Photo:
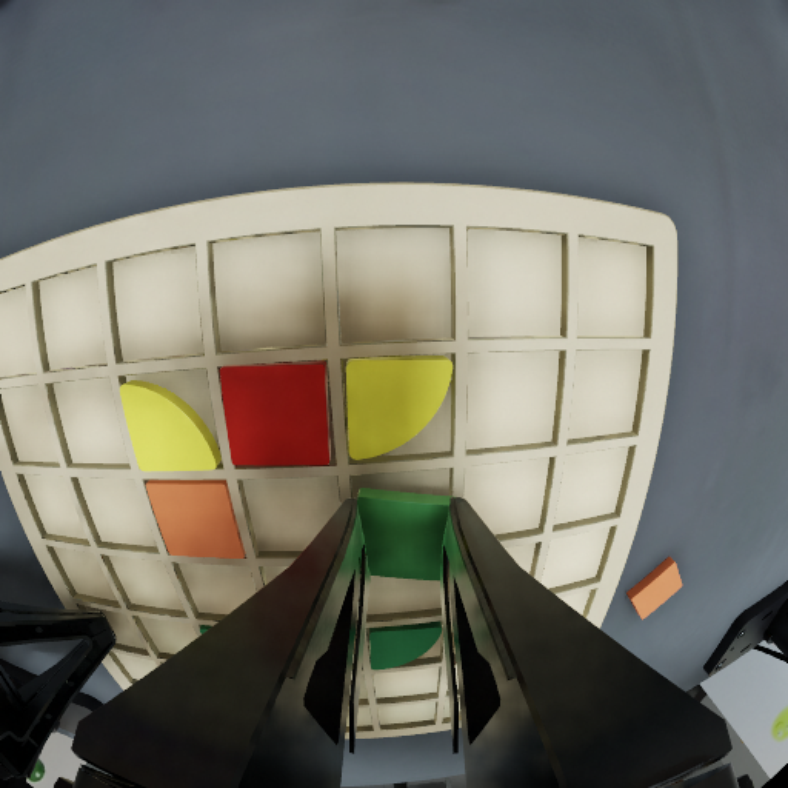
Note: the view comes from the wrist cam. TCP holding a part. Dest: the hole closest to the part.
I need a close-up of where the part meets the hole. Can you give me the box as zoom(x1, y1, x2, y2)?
zoom(290, 420, 510, 640)
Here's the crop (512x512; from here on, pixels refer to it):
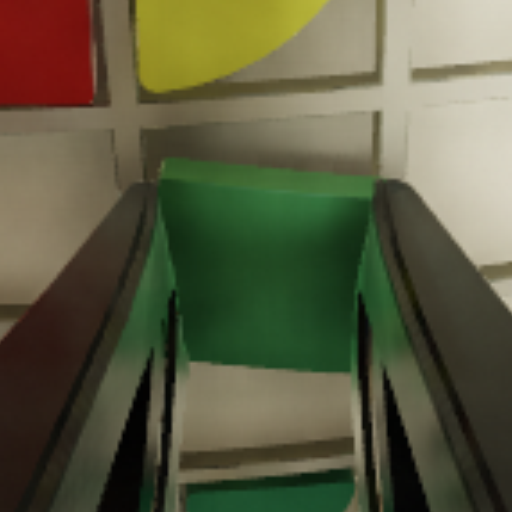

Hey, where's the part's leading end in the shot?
(265, 260)

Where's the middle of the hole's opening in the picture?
(265, 221)

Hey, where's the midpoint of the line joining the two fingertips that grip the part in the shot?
(261, 230)

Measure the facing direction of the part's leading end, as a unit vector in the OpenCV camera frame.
[0.02, -0.26, 0.96]

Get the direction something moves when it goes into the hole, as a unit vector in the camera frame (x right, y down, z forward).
[-0.09, -0.28, 0.96]

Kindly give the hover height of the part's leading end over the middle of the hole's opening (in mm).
3.3

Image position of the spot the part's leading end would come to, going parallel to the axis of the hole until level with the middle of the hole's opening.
(262, 244)

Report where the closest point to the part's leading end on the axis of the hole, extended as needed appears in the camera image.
(268, 237)

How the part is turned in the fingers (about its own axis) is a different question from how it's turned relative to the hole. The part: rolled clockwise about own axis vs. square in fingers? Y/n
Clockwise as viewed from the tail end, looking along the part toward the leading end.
Yes

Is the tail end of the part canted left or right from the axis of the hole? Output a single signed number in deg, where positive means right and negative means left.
-6

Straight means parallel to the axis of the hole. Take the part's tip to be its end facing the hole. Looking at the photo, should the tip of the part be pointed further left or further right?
It should be pointed further left.

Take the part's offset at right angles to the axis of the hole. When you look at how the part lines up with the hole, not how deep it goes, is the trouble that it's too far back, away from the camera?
Yes

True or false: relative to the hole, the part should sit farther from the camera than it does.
False

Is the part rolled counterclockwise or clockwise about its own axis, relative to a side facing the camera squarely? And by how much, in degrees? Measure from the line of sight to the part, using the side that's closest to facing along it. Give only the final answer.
7 deg clockwise

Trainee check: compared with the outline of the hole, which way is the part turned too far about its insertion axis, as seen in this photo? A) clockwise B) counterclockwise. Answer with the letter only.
A

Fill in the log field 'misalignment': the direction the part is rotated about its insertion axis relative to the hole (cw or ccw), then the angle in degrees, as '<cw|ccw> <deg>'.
cw 8

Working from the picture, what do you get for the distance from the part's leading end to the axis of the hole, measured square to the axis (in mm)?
3.3
